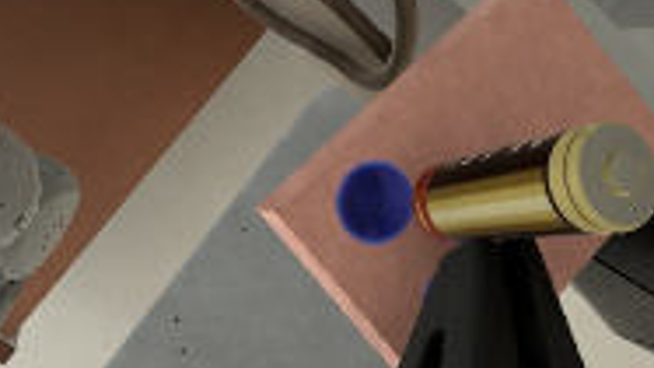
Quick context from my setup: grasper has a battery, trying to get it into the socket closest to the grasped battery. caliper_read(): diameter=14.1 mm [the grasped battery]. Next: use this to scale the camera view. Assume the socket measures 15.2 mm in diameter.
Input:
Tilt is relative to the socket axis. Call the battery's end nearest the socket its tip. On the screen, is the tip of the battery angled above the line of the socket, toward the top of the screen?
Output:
No

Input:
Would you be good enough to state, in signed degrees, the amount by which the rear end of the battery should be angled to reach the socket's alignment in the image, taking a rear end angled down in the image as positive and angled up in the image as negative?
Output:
+7°

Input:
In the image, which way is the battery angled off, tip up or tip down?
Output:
Tip down

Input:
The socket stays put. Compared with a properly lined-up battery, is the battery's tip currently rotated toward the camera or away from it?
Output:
The tip is rotated 2° toward the camera.

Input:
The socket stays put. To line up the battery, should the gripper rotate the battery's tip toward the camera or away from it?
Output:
Rotate the tip 2° away from the camera.

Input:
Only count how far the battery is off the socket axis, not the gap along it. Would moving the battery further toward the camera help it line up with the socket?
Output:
Yes

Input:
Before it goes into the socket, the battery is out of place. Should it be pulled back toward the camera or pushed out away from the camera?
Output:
Pulled back

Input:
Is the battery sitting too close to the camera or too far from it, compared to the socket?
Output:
Too far

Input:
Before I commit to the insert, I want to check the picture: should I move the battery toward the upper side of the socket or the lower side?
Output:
Move it toward the lower side in the picture.

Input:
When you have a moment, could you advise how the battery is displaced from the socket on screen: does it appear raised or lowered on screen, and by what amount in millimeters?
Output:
Raised, 1.3 mm
